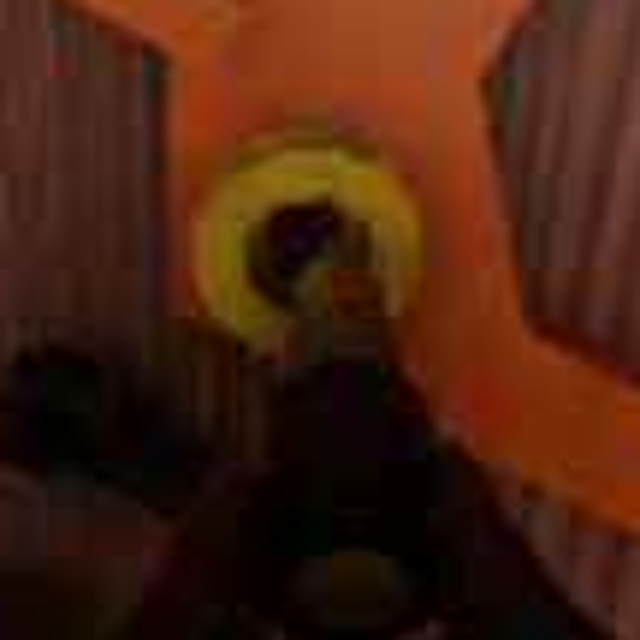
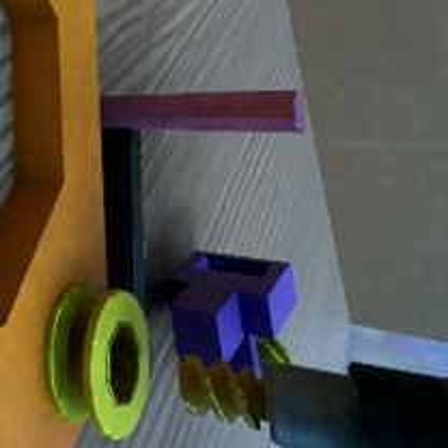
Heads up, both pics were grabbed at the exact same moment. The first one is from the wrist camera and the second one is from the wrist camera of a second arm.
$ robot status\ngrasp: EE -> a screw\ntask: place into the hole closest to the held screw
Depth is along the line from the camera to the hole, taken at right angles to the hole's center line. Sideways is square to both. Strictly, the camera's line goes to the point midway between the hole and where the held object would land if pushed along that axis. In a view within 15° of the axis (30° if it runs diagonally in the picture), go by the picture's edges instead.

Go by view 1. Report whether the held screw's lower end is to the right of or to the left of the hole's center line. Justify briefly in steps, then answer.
Leading end at x=339, y=279, hole at x=309, y=257
Gap along the axis ≈ 12.7 mm
Pushed straight in, it lands at x=330, y=239
Its miss has a component of 24.7 px right
Scale that way ≈ 6.79 px/mm
Offset = 24.7 / 6.79 = 3.6 mm
Answer: right
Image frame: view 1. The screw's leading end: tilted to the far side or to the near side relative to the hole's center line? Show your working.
If it were straight, the screw would be seen about 28° from end-on
It's seen about 39° from end-on
Its rear end leans 39 - 28 = 11° to the far side, so its leading end points to the near side
Answer: near side
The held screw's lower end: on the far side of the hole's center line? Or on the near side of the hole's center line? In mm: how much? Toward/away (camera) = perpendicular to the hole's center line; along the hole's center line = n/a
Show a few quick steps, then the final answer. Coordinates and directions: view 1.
View 1: leading end at x=339, y=279, hole at x=309, y=257
View 2: leading end at x=180, y=381, hole at x=124, y=363
Let g be the gap along the axis, d the offset away from view 1's camera, and s the offset to the right in view 1
s ≈ 3.6 mm
In view 1 it looks 3.8 mm out along the axis: 0.45 g + 0.89 d - 0.02 s = 3.8
In view 2 it looks 10.5 mm out along the axis: 0.94 g + 0.16 d - 0.3 s = 10.5
Solving: g = 12.7 mm, d = -2.1 mm
Answer: 2.1 mm to the near side
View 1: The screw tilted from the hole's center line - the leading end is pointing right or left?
right
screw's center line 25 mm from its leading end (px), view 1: x=343, y=406
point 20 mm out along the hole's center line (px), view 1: x=321, y=324
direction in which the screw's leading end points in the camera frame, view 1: [-0.02, -0.58, 0.82]
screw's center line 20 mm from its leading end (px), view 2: x=302, y=408
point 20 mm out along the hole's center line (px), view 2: x=227, y=395
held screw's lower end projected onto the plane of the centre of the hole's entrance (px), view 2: x=118, y=361
